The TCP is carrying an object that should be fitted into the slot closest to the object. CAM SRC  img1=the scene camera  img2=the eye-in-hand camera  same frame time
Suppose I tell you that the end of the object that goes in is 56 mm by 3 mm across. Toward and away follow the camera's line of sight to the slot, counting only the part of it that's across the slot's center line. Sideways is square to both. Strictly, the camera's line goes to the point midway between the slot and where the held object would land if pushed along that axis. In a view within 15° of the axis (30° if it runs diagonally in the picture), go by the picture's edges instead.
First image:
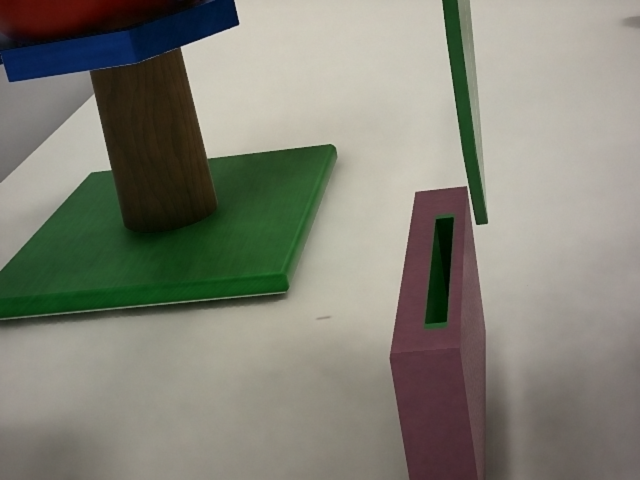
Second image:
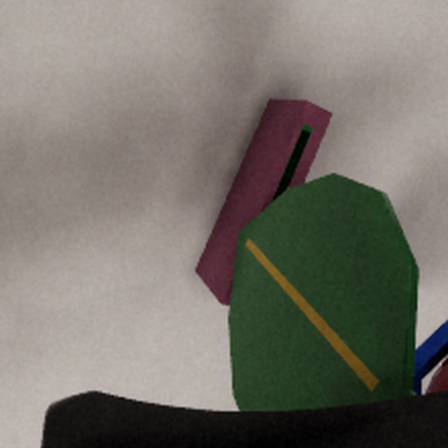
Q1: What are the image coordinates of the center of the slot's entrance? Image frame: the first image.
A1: (440, 265)

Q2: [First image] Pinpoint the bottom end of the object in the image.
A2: (482, 224)

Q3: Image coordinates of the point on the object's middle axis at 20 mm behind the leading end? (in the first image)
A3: (473, 144)

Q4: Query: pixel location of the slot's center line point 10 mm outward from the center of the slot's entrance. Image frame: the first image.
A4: (435, 225)

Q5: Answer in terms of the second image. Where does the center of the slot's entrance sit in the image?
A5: (280, 193)

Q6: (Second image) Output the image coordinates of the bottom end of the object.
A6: (241, 233)

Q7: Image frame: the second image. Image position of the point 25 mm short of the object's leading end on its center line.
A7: (261, 254)

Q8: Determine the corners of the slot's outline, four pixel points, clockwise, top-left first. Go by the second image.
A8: (302, 129), (310, 133), (258, 258), (248, 255)

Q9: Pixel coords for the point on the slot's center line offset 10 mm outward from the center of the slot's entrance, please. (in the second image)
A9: (290, 197)

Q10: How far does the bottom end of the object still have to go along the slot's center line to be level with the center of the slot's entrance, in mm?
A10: 0.3 mm

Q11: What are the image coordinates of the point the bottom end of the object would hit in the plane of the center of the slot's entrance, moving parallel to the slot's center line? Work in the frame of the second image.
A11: (241, 232)

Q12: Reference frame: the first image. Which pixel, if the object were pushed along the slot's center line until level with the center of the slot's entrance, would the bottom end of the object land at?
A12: (482, 225)

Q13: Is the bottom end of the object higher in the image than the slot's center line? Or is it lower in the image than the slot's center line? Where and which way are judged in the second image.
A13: Lower

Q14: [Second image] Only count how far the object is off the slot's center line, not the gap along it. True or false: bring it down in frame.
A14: False

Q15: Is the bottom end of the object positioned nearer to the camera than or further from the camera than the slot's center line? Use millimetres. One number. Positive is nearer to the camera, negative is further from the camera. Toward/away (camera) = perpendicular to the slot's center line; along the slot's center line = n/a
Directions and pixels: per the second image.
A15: 6.1

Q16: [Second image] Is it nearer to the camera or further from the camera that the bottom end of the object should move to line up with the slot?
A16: Further

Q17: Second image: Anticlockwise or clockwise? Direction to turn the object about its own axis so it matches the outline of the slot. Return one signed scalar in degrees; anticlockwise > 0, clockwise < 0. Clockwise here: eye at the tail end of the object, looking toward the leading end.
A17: 0

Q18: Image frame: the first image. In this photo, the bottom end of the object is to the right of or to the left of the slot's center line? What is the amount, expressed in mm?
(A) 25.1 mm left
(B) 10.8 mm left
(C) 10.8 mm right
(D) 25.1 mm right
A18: C

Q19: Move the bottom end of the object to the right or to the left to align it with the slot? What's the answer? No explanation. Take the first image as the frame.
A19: Left
